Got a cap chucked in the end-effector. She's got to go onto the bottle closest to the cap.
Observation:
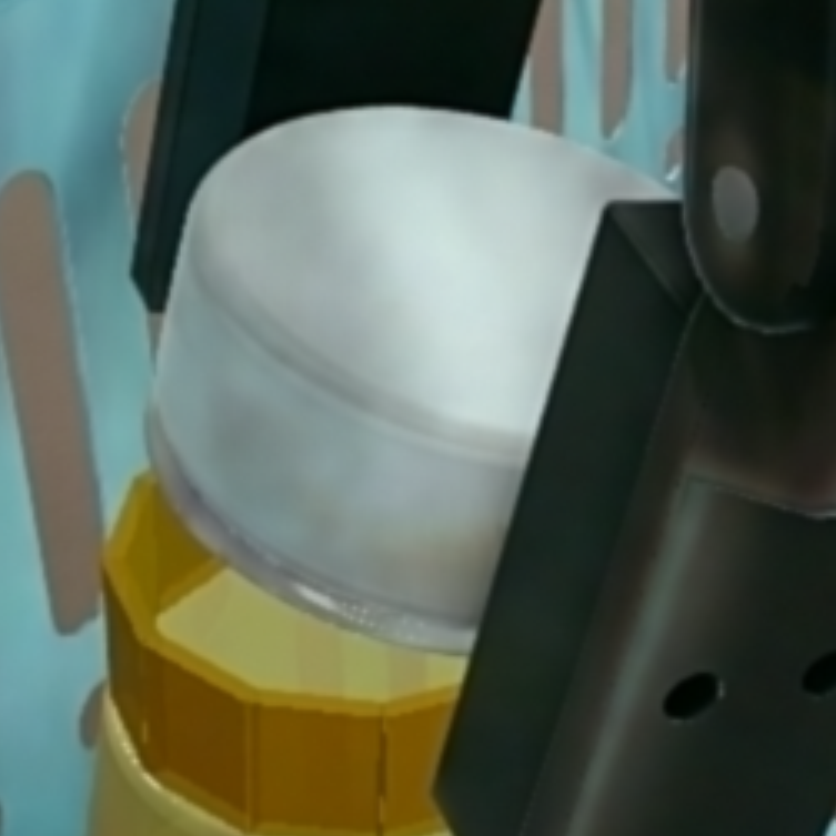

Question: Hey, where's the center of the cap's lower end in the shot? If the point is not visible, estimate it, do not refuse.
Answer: (446, 465)

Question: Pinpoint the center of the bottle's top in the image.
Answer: (360, 547)

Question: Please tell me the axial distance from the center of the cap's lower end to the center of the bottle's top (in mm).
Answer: 6 mm

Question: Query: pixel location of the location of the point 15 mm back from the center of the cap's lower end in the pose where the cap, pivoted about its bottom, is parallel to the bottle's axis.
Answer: (456, 285)

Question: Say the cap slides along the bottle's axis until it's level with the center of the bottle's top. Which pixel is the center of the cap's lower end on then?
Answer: (442, 535)

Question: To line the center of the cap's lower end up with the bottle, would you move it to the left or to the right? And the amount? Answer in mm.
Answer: left, 5 mm

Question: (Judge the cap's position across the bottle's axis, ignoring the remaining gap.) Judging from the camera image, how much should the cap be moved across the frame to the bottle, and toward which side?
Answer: 5 mm toward the left

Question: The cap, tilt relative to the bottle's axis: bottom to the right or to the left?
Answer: left

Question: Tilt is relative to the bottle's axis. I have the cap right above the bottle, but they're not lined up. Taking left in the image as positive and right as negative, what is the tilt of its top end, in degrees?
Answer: -9.5°

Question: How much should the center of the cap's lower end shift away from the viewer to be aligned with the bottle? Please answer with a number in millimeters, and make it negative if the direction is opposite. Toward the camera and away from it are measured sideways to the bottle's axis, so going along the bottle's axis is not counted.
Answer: -2

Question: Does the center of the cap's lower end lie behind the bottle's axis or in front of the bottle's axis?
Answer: behind

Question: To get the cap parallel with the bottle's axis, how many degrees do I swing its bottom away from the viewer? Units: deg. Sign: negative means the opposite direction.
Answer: +0.9

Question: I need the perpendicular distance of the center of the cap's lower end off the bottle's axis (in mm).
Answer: 6 mm
